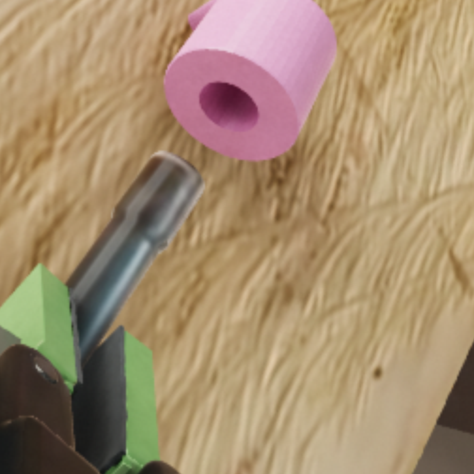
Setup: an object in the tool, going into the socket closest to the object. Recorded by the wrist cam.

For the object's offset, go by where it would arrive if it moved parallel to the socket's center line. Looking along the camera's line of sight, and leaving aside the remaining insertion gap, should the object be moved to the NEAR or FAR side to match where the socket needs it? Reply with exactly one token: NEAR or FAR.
NEAR
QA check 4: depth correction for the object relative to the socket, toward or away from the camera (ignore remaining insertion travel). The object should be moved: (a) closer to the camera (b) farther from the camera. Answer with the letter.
a
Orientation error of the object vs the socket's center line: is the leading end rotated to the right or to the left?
Right
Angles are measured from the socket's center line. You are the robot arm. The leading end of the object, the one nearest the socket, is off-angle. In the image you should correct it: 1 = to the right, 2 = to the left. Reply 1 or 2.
2
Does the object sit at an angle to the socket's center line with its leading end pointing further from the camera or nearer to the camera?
Nearer
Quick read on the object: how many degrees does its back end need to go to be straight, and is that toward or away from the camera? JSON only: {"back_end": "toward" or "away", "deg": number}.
{"back_end": "toward", "deg": 10}
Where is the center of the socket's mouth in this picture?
(228, 107)
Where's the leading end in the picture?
(178, 171)
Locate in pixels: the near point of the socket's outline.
(240, 88)
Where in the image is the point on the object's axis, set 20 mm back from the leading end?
(131, 239)
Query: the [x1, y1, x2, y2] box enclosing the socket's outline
[199, 81, 258, 131]
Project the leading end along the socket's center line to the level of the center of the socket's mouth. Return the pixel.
(209, 122)
